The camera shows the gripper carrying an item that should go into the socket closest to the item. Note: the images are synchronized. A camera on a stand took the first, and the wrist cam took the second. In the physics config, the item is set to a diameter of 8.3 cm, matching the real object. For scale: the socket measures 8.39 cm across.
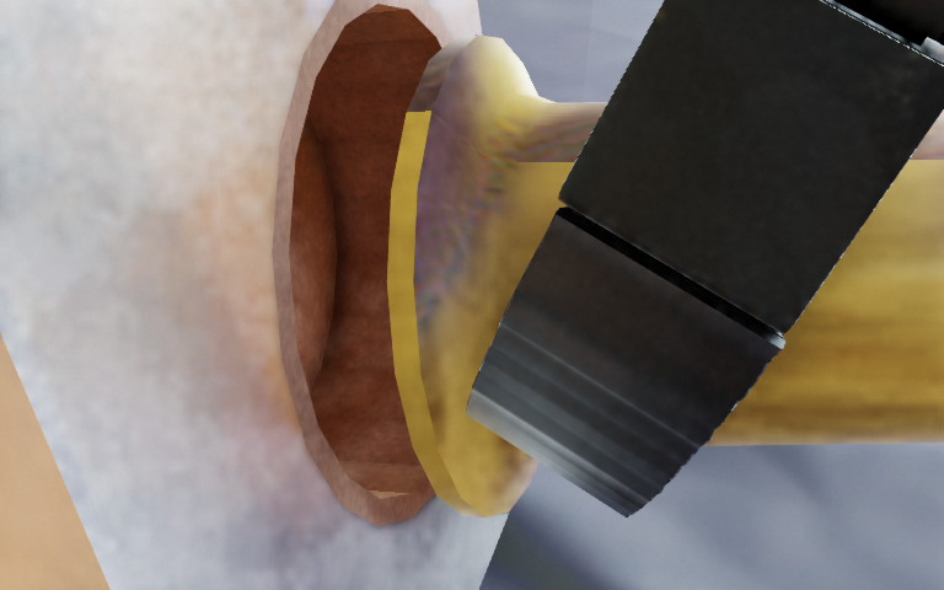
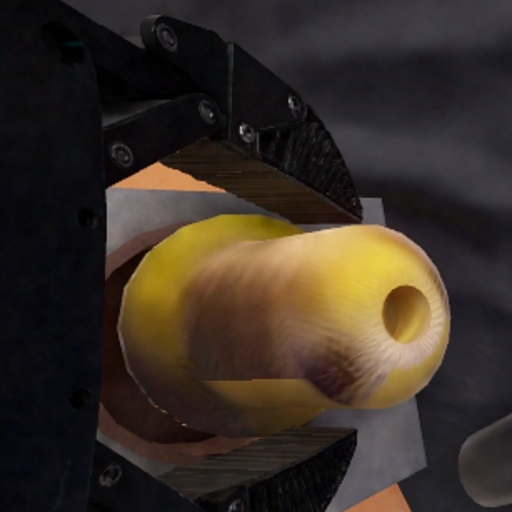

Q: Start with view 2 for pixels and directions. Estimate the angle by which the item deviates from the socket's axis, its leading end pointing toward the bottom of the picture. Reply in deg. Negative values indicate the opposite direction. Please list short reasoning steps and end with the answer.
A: Leading end at (260, 325)
50 mm back along its center line: (328, 319)
If it were straight, that would be at (331, 319)
The difference has a component of 0.0 px toward the bottom of the picture
At about 3.13 px/mm, that's 0.0 / 3.13 = 0.0 mm
Its tail end leans asin(0.0 / 50) = 0° that way
Final answer: 0

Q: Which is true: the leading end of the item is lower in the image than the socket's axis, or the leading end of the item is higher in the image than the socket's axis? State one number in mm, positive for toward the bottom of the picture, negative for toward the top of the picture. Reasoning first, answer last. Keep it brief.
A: Leading end at (260, 325), socket at (230, 342)
Gap along the axis ≈ 11.3 mm
Pushed straight in, it lands at (247, 326)
Its miss has a component of 14.2 px toward the top of the picture
Scale that way ≈ 2.55 px/mm
Offset = 14.2 / 2.55 = 5.6 mm
Final answer: -5.6

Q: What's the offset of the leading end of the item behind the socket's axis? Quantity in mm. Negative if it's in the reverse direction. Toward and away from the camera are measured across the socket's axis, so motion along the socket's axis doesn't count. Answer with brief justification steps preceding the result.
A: View 2: leading end at (260, 325), socket at (230, 342)
View 1: leading end at (484, 276), socket at (409, 253)
Let g be the gap along the axis, d the offset away from view 2's camera, and s the offset downward in view 2
s ≈ -5.6 mm
In view 2 it looks 9.8 mm out along the axis: 0.35 g + 0.94 d + 0.03 s = 9.8
In view 1 it looks 13.2 mm out along the axis: 0.92 g + 0.13 d - 0.36 s = 13.2
Solving: g = 11.2 mm, d = 6.4 mm
Final answer: 6.4

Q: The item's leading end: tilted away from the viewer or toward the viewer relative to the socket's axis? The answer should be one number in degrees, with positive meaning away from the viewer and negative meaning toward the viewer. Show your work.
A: If it were straight, the item would be seen about 23° from end-on
It's seen about 22° from end-on
Its tail end leans 23 - 22 = 1° toward the viewer, so its leading end points away from the viewer
Final answer: 1
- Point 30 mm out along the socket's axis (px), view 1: (577, 253)
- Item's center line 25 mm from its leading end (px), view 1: (622, 275)
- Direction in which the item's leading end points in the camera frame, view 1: [-0.94, 0.01, 0.34]
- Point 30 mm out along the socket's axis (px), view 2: (266, 340)
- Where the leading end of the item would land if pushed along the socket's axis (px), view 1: (425, 276)

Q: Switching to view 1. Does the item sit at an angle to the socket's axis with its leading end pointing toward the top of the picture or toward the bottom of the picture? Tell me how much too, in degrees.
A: Down, 1 degree

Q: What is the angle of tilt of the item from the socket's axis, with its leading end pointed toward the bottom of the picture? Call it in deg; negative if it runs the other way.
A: 1
